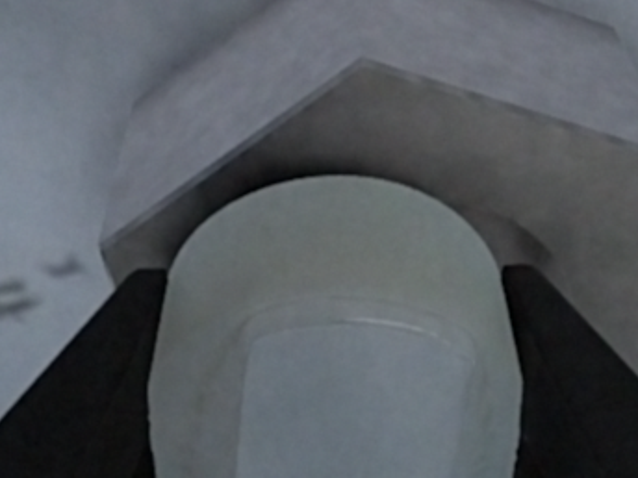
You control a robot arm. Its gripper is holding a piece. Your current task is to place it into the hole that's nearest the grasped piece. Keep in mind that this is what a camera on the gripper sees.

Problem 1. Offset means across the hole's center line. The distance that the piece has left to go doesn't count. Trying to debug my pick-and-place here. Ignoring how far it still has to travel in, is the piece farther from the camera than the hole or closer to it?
Closer
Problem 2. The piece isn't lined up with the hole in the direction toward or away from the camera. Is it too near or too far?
Too near
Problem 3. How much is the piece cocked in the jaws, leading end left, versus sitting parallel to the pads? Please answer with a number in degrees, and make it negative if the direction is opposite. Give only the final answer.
0
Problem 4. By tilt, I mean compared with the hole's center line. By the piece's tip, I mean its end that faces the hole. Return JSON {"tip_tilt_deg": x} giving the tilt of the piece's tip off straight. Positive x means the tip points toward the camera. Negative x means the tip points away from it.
{"tip_tilt_deg": 2}
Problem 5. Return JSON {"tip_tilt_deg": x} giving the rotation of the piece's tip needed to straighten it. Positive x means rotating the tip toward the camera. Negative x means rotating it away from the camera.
{"tip_tilt_deg": -2}
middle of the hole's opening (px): (409, 331)
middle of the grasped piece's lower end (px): (334, 310)
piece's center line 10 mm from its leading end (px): (335, 396)
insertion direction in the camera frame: [-0.05, -0.42, 0.90]
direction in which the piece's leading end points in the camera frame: [-0.04, -0.45, 0.89]
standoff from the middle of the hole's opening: 5.1 mm
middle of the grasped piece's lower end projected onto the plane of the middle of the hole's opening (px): (333, 272)
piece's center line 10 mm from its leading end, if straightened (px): (336, 393)
